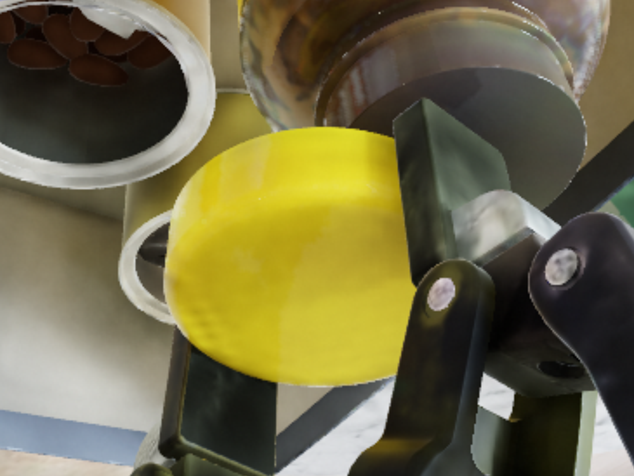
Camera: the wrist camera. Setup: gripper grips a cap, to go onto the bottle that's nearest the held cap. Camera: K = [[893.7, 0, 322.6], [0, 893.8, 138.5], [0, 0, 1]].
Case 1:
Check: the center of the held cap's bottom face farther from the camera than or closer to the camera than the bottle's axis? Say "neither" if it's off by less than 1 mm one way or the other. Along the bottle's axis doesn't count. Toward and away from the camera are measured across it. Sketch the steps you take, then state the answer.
Leading end at [322, 238], bottle at [460, 166]
Gap along the axis ≈ 10.4 mm
Pushed straight on, it lands at [317, 196]
Its miss has a component of 2.0 px farther from the camera
Scale that way ≈ 3.39 px/mm
Offset = 2.0 / 3.39 = 0.6 mm
Answer: neither
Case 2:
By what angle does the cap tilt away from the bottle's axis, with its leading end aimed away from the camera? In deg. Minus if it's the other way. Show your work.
If it were straight, the cap would be seen about 52° from end-on
It's seen about 50° from end-on
Its tail end leans 52 - 50 = 2° closer to the camera, so its leading end points farther from the camera
Answer: 2
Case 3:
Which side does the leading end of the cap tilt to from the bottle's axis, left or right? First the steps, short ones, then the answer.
Leading end at [322, 238]
10 mm back along its center line: [322, 281]
If it were straight, that would be at [327, 282]
The difference has a component of 4.5 px left
At about 5.6 px/mm, that's 4.5 / 5.6 = 0.8 mm
Its tail end leans asin(0.8 / 10) = 5° that way, so its leading end points right
Answer: Right
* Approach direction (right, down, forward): [-0.10, -0.71, 0.70]
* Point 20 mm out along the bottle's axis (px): [483, 249]
